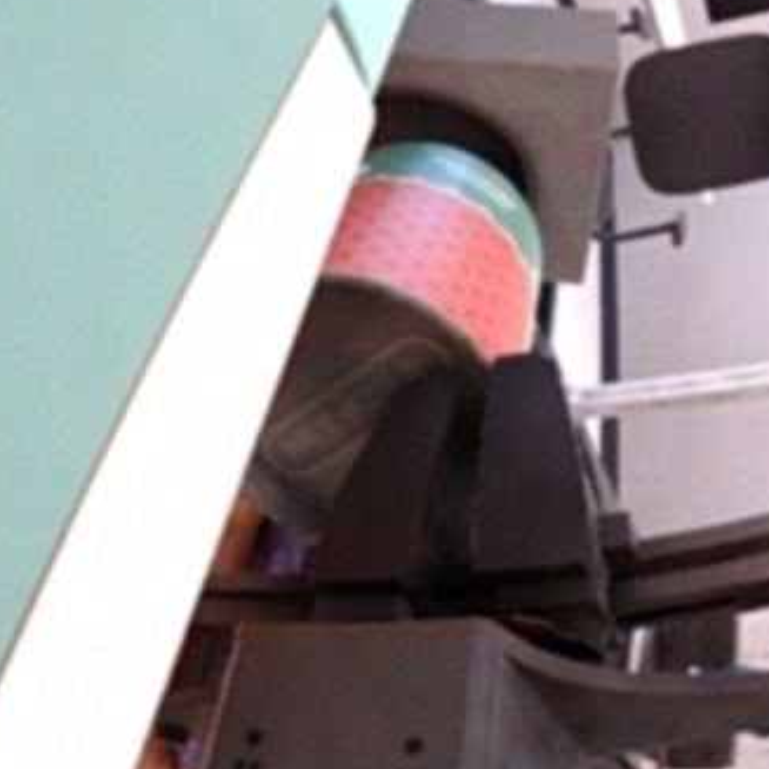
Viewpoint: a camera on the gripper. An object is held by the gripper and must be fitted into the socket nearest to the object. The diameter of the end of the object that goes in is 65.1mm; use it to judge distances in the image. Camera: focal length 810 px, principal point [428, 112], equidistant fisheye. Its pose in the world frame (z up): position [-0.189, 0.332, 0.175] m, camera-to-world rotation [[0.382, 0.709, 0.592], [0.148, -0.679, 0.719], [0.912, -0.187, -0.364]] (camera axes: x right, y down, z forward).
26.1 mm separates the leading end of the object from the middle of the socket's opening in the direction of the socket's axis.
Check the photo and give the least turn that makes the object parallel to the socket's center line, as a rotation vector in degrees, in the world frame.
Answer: [8, 0, 28]

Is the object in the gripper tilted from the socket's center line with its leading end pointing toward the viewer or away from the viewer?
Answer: Away

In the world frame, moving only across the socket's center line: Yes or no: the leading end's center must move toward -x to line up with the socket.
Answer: Yes

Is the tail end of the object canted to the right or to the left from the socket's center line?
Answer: Left

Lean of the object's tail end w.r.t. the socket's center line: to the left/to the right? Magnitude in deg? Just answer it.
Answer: Left, 7°

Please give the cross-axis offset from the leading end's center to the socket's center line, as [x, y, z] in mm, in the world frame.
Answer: [-3.6, 0.0, -6.2]

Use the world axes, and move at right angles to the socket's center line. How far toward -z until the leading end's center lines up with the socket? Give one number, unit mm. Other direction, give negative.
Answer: 6.2

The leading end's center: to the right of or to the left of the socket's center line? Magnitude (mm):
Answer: Right, 7.2 mm
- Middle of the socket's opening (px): [412, 180]
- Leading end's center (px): [423, 254]
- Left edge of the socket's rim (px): [301, 156]
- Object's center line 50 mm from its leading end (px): [379, 345]
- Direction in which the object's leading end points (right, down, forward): [0.19, -0.24, 0.95]
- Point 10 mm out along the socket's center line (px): [407, 205]
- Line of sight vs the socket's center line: 49°
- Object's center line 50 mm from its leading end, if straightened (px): [391, 417]
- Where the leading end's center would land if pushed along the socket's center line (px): [436, 184]
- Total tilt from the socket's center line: 29°
